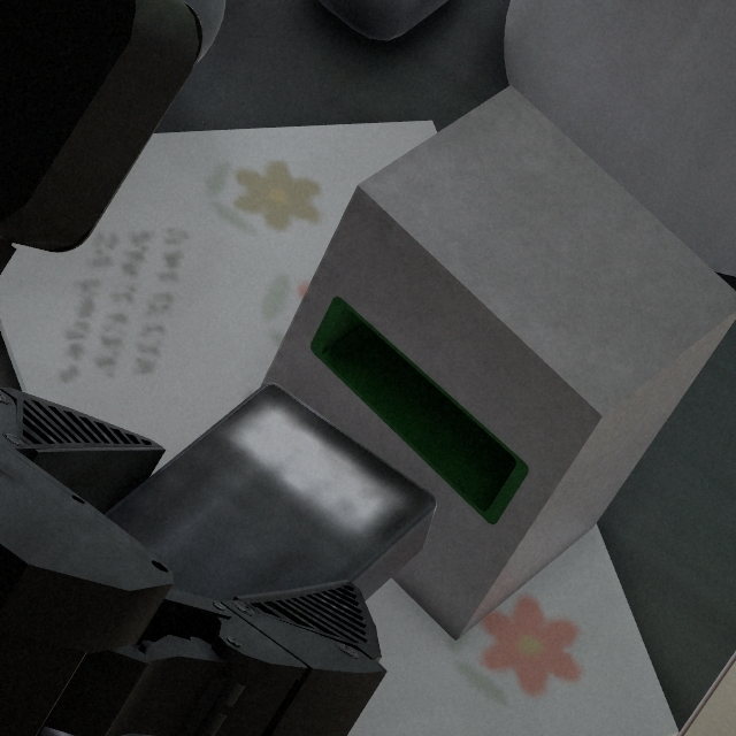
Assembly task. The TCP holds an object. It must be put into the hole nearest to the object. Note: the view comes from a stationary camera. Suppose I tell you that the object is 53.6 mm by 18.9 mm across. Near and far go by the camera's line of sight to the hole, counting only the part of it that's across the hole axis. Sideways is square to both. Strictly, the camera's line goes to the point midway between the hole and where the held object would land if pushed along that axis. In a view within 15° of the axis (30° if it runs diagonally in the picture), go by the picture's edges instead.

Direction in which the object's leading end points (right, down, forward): [0.62, -0.52, 0.58]
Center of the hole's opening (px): (416, 406)
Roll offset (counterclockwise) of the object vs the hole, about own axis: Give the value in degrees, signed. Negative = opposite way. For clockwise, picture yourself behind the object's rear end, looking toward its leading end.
+8
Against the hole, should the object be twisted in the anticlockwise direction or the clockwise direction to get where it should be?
clockwise
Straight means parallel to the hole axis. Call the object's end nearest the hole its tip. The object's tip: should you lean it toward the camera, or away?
away
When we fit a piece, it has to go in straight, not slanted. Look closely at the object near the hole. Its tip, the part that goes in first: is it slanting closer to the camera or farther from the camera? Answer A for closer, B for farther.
A
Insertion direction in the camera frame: [0.65, -0.46, 0.61]
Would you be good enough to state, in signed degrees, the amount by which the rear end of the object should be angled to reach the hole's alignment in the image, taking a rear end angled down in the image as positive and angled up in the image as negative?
-3°
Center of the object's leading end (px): (350, 457)
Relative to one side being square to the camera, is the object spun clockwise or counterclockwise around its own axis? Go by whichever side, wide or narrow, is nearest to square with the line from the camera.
Counterclockwise
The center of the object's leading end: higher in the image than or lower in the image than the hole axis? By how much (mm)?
Lower, 0.3 mm
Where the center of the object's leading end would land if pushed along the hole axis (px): (417, 408)
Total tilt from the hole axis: 4 deg
